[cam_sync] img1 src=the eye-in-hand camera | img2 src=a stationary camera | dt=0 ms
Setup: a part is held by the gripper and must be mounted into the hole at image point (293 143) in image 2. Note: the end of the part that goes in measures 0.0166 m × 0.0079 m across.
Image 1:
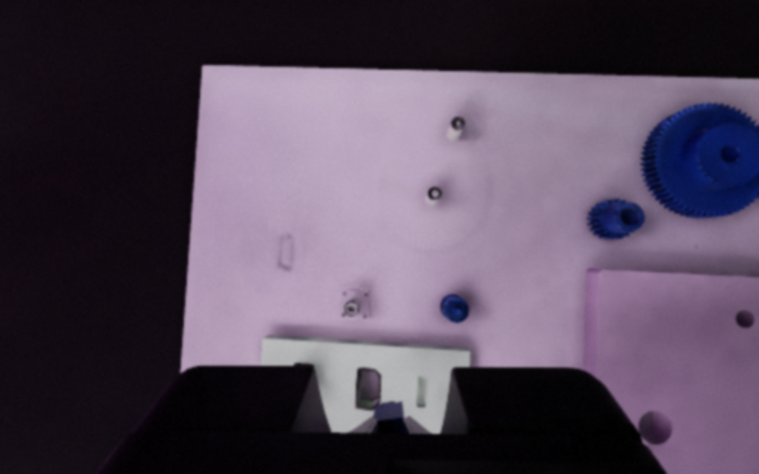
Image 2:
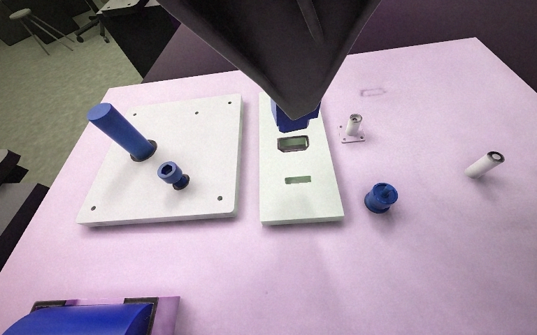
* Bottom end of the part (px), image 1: (392, 420)
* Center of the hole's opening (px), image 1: (368, 389)
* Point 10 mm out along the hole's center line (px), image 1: (366, 396)
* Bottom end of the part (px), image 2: (293, 125)
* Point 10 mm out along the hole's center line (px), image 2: (292, 134)
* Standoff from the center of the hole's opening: 34 mm
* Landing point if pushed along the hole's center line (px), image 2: (294, 159)
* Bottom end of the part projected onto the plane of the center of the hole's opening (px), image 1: (393, 391)
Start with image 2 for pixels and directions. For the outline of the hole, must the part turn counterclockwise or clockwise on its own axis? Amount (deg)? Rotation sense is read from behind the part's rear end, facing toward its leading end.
11 degrees clockwise
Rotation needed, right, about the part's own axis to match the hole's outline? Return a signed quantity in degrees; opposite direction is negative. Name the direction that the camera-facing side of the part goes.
-11
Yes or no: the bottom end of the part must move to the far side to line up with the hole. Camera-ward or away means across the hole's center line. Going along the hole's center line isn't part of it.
Yes
